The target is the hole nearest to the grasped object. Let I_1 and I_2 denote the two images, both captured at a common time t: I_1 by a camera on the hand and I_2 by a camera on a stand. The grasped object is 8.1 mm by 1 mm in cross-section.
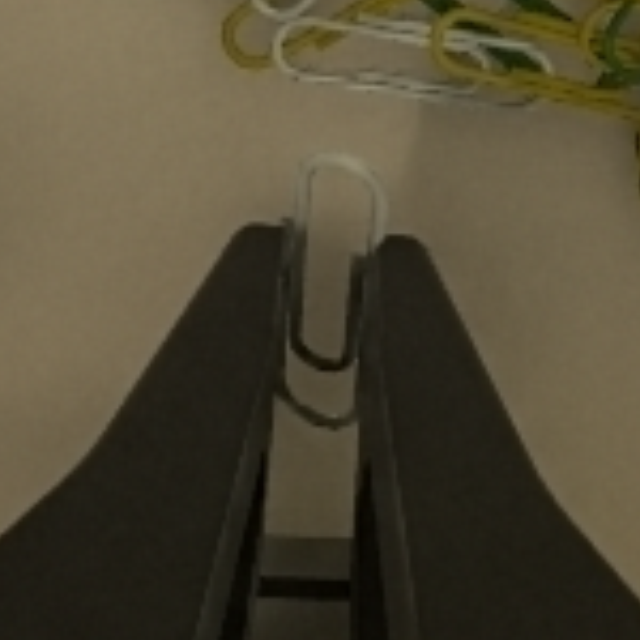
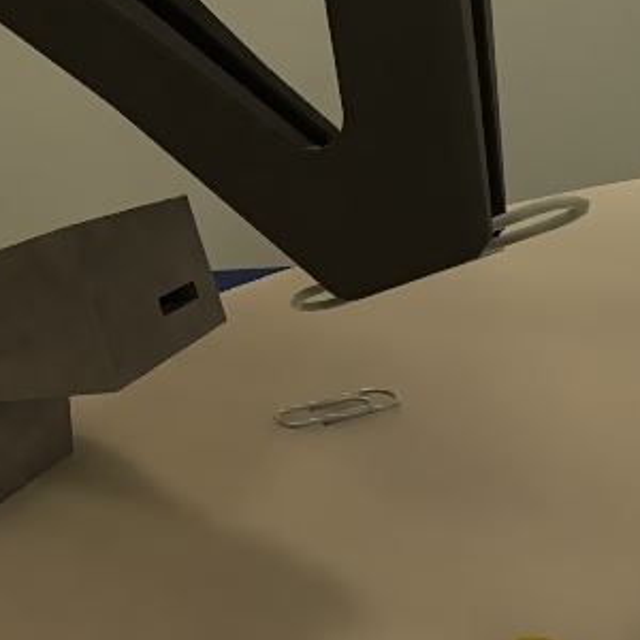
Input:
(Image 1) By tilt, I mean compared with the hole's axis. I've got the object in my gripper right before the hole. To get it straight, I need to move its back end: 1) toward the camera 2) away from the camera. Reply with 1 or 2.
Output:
2
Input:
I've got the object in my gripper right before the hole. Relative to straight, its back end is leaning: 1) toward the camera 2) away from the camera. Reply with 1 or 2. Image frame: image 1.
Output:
1
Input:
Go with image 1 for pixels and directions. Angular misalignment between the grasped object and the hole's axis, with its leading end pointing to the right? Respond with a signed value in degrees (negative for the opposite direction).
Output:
0
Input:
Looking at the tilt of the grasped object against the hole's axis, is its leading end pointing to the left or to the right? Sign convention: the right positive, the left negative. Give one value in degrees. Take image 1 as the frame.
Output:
0
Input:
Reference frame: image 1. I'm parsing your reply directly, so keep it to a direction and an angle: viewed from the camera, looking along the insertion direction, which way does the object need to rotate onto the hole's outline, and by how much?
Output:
counterclockwise 25°
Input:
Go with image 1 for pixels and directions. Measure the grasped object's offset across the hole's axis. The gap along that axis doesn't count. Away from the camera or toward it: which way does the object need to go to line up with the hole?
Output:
toward
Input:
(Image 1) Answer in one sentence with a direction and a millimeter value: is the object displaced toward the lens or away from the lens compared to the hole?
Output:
It is displaced 3.7 mm away from the lens.
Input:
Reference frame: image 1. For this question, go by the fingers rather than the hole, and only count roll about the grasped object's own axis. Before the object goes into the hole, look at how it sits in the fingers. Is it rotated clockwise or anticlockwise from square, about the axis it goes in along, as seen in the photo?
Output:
It's rotated clockwise from square.
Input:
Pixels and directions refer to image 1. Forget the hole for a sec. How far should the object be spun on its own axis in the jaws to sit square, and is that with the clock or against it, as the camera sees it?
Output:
22 degrees against the clock
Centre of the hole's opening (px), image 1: x=295, y=588
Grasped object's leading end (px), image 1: x=315, y=423
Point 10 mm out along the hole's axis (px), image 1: x=301, y=506
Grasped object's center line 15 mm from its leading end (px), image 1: x=325, y=295
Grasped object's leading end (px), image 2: x=294, y=308
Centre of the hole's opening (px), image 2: x=179, y=297
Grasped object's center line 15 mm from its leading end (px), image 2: x=423, y=261
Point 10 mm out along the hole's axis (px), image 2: x=244, y=285
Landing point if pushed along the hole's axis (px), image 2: x=184, y=325
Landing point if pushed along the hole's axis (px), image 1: x=305, y=558
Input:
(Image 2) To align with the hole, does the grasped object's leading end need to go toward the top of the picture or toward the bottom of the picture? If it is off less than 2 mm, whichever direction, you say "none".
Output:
Up
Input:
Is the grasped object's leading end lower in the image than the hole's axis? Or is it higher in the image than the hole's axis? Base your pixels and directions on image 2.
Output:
Lower
